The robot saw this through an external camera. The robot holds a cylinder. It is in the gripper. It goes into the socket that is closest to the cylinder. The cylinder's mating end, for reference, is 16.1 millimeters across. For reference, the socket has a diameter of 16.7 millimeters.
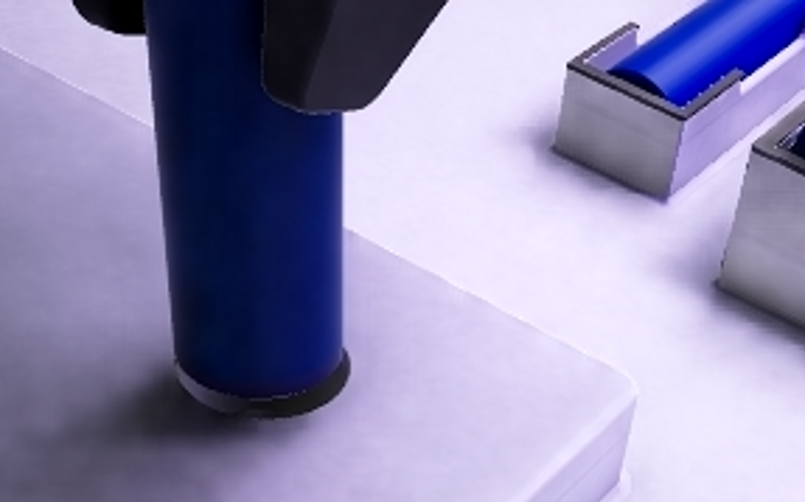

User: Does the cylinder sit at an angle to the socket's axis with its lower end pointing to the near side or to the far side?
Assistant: near side

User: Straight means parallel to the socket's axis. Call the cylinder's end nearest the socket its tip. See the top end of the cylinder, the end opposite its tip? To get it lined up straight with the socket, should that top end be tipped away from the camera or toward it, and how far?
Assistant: Toward the camera, 2 degrees.

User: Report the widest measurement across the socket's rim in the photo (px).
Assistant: 173 px

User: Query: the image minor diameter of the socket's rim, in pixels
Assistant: 108 px

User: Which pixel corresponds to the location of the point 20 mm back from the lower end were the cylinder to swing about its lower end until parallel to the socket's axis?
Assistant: (261, 173)

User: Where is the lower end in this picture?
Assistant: (259, 350)

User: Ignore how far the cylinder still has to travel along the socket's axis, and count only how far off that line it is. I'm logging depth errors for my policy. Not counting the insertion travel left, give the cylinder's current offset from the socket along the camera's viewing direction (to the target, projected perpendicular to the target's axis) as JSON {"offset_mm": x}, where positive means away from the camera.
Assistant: {"offset_mm": -2.6}

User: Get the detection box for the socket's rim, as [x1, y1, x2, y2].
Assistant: [176, 309, 348, 417]

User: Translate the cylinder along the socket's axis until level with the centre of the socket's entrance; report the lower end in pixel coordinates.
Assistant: (259, 378)

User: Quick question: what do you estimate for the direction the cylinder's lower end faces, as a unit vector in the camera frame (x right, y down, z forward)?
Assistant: [-0.11, 0.72, 0.69]

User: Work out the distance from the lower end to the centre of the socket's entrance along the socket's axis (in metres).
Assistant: 0.0036 m

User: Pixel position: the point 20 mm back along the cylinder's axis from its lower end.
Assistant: (251, 168)

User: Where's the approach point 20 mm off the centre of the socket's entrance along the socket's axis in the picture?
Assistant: (265, 190)

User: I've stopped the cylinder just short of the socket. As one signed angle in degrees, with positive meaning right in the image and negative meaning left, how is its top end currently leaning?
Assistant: -3°

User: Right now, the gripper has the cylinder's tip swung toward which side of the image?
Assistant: Right

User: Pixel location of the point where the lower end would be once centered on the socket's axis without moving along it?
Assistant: (263, 333)

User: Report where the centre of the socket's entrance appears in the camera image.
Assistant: (263, 361)
